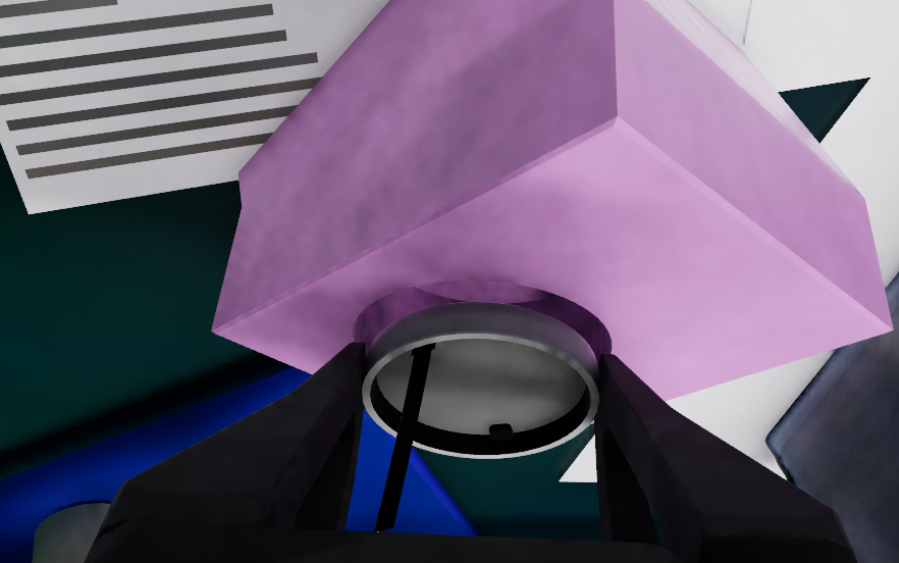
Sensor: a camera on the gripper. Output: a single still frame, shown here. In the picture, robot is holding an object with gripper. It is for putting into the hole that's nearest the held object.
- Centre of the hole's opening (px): x=482, y=345
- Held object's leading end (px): x=482, y=362
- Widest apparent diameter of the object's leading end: 223 px
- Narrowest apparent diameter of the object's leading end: 124 px
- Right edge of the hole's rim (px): x=611, y=353
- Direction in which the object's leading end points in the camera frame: [0.02, -0.71, 0.70]
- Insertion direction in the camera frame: [0.04, -0.80, 0.60]
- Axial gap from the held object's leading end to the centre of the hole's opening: 3.7 mm
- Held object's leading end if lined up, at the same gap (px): x=481, y=362
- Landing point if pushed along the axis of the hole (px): x=483, y=346
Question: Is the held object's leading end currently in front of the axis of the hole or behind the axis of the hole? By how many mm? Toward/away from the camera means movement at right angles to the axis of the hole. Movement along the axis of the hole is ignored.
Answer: 0.3 mm behind
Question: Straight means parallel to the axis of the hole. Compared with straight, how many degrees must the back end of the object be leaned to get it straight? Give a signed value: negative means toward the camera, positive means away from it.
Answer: +7°
